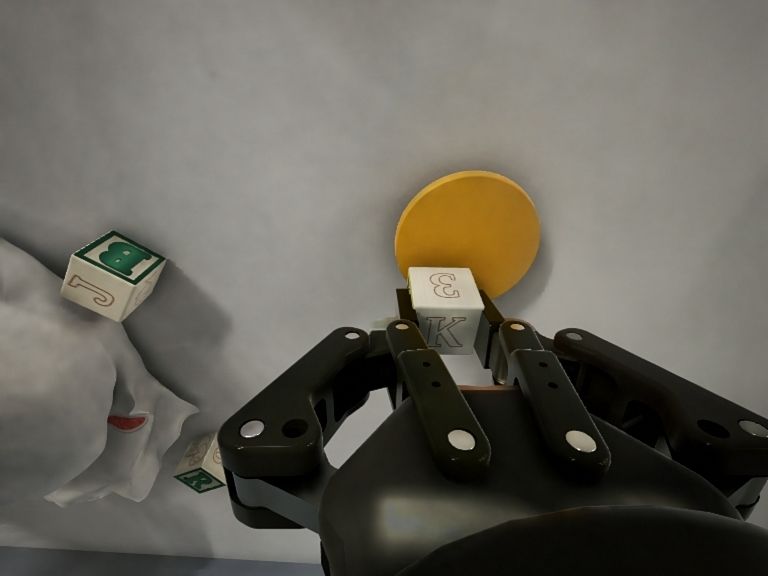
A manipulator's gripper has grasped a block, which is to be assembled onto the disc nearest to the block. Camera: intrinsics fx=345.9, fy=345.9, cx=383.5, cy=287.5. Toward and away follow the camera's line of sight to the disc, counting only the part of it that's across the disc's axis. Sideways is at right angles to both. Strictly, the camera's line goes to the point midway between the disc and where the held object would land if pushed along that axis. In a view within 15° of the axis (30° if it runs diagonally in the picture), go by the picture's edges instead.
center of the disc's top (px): [467, 248]
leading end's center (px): [435, 291]
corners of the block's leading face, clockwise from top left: [408, 265], [470, 266], [460, 313], [404, 312]
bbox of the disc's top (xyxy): [395, 174, 541, 307]
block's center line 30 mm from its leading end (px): [444, 332]
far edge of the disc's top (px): [482, 303]
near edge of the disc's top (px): [448, 179]
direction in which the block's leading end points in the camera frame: [-0.02, -0.60, 0.80]
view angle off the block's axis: 39°
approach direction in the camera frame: [0.01, -0.54, 0.84]
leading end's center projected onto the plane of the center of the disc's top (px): [434, 283]
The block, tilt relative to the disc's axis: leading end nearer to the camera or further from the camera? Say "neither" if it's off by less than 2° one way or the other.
nearer
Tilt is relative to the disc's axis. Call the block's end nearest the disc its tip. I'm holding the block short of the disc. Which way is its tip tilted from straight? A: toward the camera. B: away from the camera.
A
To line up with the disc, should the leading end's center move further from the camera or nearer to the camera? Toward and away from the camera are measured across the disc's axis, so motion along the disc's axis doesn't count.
nearer
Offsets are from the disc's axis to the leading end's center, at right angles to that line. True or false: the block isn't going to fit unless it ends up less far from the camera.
True
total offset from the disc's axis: 25.5 mm
